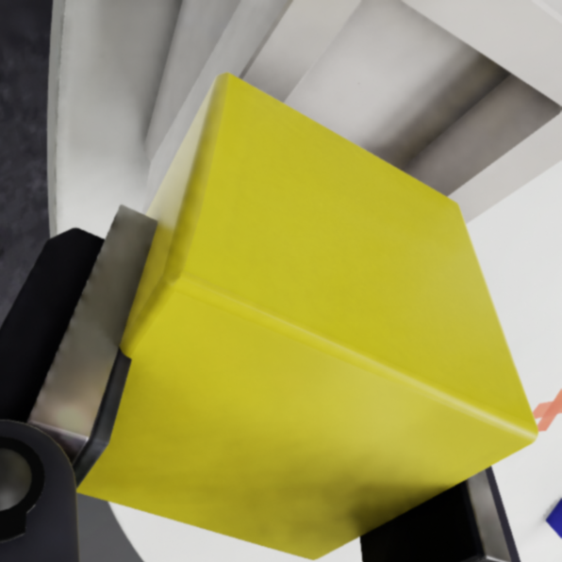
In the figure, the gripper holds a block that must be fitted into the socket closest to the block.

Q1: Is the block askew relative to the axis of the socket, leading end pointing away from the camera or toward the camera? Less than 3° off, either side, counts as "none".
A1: away

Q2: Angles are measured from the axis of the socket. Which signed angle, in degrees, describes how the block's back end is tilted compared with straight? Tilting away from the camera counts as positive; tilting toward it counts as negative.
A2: -15°

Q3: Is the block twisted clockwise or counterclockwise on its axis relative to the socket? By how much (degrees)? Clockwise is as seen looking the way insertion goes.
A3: 1° counterclockwise

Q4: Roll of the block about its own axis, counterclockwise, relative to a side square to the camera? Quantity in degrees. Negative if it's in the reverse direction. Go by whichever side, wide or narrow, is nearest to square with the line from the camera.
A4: -29

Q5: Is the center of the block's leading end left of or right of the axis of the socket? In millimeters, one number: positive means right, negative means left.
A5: -24.1

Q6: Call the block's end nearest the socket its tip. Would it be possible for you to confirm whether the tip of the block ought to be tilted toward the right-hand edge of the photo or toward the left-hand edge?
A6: It ought to be tilted toward the right-hand edge.

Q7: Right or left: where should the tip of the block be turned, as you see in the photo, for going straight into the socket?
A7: right

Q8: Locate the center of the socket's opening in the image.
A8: (387, 140)

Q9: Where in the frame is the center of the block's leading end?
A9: (276, 239)

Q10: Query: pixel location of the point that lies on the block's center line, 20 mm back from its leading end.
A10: (273, 311)

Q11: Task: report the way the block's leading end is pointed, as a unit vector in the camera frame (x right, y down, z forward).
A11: [0.04, -0.71, 0.71]

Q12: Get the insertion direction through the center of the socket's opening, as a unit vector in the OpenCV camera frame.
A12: [0.03, -0.87, 0.49]

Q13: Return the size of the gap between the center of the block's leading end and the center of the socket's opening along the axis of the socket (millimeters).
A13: 27.4

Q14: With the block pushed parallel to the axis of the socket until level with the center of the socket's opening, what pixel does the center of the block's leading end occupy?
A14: (278, 139)

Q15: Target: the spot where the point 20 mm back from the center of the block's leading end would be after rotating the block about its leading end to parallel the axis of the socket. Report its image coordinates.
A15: (274, 329)

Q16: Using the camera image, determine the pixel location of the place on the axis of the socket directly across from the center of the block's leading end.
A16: (399, 240)
